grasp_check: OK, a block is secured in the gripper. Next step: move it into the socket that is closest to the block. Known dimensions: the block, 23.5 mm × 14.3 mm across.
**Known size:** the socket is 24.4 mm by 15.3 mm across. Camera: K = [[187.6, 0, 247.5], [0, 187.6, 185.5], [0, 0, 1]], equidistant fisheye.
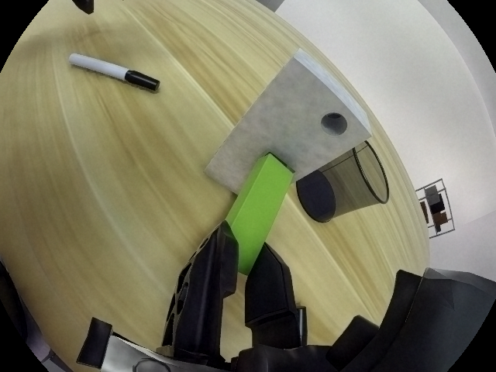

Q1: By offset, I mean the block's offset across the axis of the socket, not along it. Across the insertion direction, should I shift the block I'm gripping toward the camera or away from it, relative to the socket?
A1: I should shift it away from the camera.
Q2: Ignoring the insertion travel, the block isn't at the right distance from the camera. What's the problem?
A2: It's too close to the camera.
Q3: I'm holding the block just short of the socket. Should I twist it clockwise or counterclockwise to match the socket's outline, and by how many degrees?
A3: Counterclockwise, 6 degrees.
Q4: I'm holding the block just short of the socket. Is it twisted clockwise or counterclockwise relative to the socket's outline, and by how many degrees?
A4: Clockwise, 6 degrees.
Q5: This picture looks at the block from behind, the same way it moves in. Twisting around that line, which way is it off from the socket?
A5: Clockwise.
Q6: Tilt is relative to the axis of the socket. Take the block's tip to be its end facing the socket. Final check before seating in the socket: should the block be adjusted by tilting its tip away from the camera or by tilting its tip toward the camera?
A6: It should be adjusted by tilting its tip 10° away from the camera.
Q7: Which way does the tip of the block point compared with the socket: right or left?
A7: Right
